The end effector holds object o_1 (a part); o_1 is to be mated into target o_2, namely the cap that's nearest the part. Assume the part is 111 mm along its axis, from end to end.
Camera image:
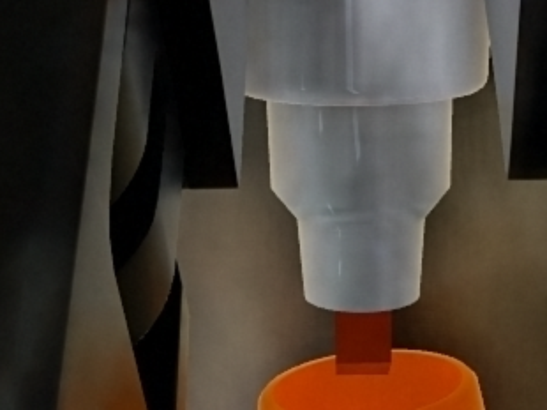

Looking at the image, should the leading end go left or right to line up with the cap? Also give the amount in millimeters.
0 mm

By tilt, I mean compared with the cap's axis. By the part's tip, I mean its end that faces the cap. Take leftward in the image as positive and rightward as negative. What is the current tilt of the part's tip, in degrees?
5°

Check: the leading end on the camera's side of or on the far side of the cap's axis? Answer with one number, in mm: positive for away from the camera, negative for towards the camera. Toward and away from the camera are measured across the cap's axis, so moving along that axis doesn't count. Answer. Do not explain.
-5

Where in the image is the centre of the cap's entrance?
(367, 383)

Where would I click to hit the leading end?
(362, 382)

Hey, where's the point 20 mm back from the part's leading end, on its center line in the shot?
(358, 71)

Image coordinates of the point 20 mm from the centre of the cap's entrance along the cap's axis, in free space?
(337, 91)

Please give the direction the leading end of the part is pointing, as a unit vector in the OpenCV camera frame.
[0.02, 1.00, 0.06]

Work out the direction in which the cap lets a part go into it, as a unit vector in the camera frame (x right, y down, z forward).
[0.10, 0.99, 0.04]

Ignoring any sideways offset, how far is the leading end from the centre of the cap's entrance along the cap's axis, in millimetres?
2 mm

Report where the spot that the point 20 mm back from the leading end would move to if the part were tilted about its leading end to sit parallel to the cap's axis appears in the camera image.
(331, 72)
